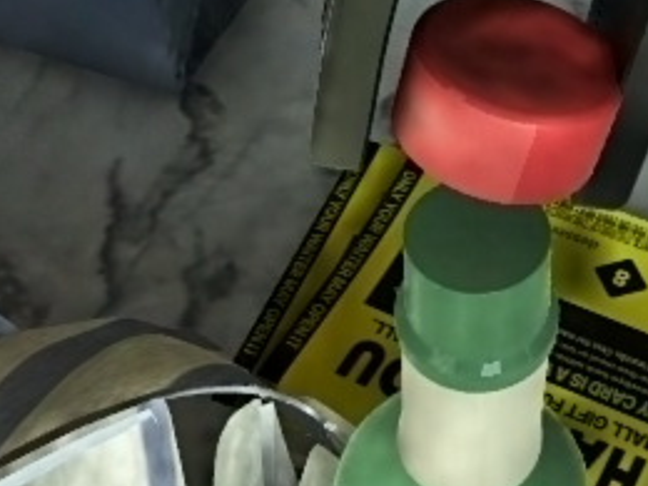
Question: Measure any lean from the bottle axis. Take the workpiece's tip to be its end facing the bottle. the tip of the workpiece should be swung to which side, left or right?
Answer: right

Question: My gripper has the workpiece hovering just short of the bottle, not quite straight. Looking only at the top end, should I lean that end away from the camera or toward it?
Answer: Toward the camera.

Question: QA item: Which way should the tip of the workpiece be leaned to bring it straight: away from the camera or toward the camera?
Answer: The tip should be leaned 8° away from the camera.

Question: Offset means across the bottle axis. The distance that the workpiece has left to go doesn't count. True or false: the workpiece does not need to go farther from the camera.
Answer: False

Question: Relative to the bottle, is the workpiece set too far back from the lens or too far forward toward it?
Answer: Too far forward toward the lens, 2.9 mm.

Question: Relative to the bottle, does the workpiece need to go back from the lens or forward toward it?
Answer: Back from the lens, 2.9 mm.

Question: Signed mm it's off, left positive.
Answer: -2.3 mm

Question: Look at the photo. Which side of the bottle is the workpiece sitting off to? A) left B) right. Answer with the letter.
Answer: B
